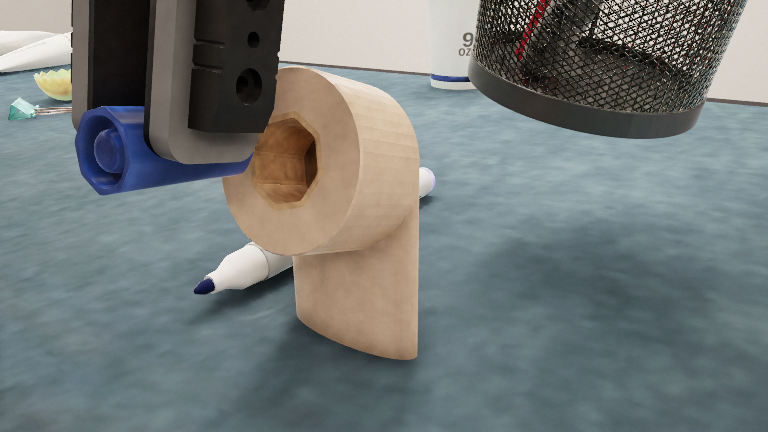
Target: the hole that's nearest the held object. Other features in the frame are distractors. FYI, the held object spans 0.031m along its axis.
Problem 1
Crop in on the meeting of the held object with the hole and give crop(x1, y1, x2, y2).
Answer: crop(50, 0, 460, 410)
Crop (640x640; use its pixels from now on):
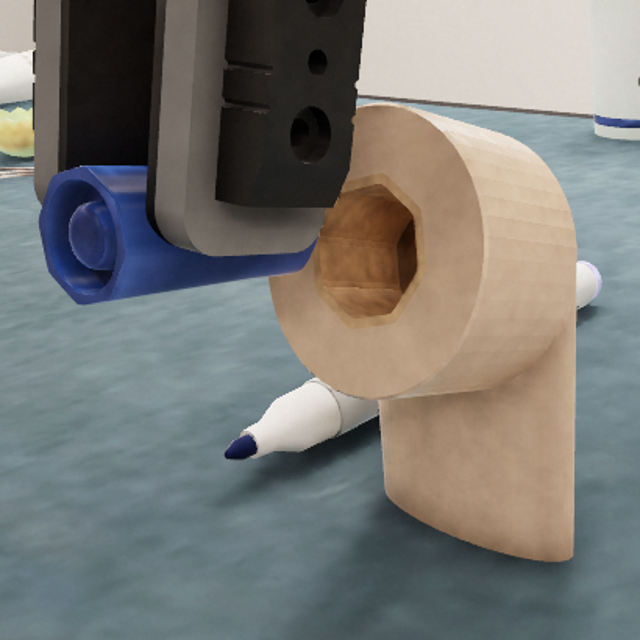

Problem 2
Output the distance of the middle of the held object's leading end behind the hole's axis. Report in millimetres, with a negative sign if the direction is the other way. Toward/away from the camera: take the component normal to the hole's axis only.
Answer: 2.9

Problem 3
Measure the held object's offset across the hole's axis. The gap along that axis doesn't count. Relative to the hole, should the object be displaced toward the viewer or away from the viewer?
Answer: Toward the viewer

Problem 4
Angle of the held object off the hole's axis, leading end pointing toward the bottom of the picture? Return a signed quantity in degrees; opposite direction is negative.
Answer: -8

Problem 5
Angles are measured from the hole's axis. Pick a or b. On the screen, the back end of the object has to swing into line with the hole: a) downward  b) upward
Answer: b

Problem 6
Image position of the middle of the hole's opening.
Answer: (366, 252)

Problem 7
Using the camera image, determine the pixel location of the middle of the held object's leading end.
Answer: (279, 222)

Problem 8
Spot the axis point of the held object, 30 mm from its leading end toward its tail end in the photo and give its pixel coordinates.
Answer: (88, 236)

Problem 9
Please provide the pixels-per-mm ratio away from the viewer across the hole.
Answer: 4.8

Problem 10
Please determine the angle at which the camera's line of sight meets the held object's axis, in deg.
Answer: 46 deg

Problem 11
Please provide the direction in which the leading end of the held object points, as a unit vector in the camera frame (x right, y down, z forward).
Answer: [0.52, -0.16, 0.84]

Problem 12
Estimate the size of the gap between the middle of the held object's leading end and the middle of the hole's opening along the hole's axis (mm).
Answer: 15.1 mm

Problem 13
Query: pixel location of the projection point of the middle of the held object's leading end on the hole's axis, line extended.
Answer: (292, 245)

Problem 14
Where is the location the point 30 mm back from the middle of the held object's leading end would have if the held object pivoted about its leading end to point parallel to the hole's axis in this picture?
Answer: (80, 198)
